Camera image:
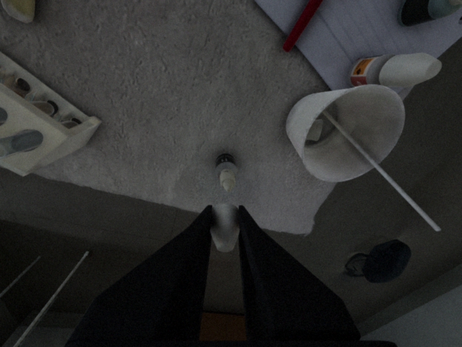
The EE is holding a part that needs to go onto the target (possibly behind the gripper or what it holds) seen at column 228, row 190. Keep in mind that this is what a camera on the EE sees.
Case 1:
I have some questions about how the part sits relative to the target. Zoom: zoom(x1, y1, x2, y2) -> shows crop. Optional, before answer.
zoom(160, 170, 270, 280)
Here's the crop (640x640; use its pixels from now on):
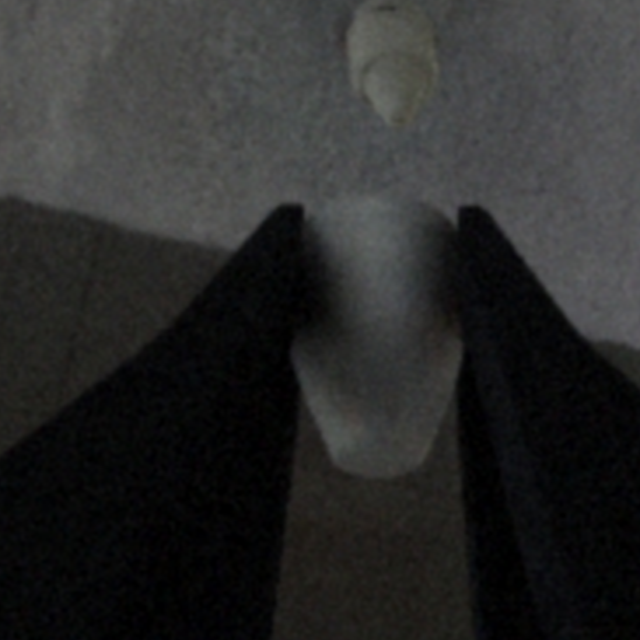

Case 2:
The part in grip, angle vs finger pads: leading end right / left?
left

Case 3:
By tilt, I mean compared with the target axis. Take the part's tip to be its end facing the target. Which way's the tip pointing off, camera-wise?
Toward the camera.

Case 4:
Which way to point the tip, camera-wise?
Away from the camera.
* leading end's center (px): (376, 241)
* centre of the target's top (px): (399, 120)
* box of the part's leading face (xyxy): [294, 192, 457, 285]
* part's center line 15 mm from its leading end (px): (377, 360)
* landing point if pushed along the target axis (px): (373, 118)
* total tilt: 13°
